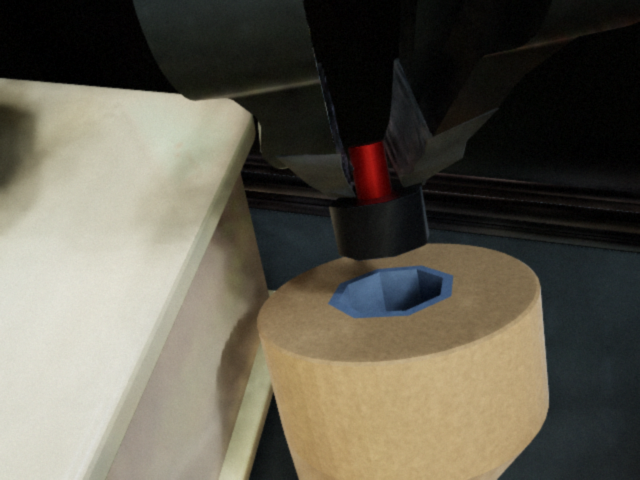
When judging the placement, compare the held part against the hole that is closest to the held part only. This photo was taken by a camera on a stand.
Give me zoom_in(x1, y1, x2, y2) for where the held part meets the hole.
zoom_in(210, 70, 510, 370)
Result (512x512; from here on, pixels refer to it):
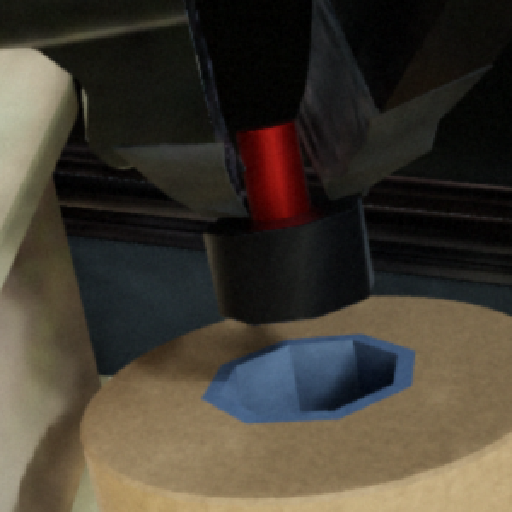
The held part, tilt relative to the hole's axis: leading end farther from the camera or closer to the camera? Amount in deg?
2° closer
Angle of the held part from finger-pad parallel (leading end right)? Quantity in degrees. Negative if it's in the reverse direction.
+1
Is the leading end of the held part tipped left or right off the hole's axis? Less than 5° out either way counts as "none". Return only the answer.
none
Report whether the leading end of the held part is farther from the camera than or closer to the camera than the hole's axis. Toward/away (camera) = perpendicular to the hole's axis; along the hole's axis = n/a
farther
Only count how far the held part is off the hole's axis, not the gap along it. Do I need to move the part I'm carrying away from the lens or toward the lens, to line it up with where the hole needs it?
I need to move it toward the lens.
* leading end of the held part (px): [297, 299]
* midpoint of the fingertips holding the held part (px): [273, 181]
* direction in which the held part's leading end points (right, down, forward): [0.21, 0.95, 0.23]
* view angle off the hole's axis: 67°
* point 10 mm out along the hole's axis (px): [299, 318]
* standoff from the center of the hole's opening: 12.7 mm
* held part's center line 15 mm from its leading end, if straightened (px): [282, 210]
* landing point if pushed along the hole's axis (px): [309, 370]
